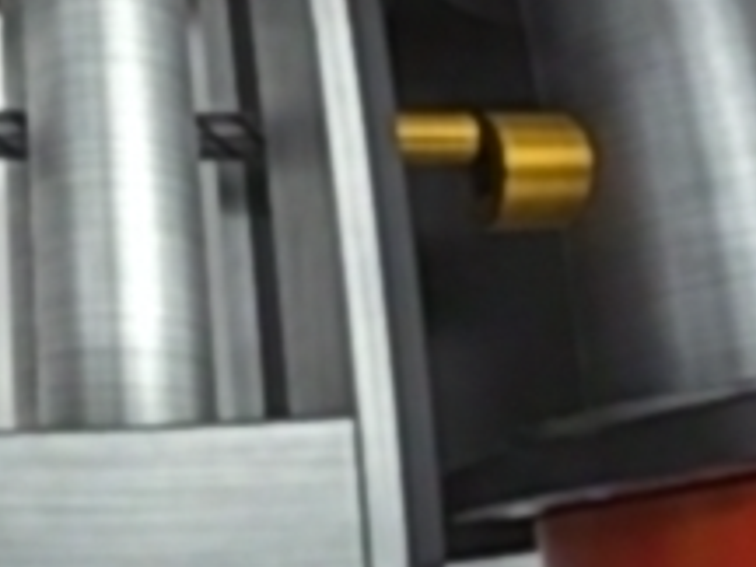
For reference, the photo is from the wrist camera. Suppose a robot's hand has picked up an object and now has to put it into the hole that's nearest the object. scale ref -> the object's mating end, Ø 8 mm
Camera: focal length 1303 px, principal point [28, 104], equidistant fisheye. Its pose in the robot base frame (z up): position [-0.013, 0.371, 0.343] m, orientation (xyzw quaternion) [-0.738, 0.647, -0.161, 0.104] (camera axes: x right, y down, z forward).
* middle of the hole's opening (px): [481, 172]
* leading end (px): [470, 138]
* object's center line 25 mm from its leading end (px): [332, 137]
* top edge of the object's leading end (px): [470, 114]
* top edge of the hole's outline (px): [481, 145]
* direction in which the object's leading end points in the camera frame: [0.99, 0.01, 0.10]
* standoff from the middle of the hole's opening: 4 mm
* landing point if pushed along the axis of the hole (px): [492, 138]

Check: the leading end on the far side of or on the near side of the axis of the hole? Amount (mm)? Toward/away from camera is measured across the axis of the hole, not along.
4 mm to the near side

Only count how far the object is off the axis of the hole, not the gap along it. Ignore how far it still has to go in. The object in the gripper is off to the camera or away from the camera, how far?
To the camera, 4 mm.

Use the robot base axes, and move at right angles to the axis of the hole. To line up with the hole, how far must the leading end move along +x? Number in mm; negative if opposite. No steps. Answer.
-4

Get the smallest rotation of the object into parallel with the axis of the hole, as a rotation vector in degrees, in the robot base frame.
[0, 0, 0]

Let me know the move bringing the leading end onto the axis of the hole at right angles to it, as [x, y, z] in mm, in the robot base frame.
[-4.0, -0.6, -6.1]

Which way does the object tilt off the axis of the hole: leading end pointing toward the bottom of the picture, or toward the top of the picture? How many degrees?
0.4 deg down

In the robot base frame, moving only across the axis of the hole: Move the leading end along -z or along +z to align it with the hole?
-z
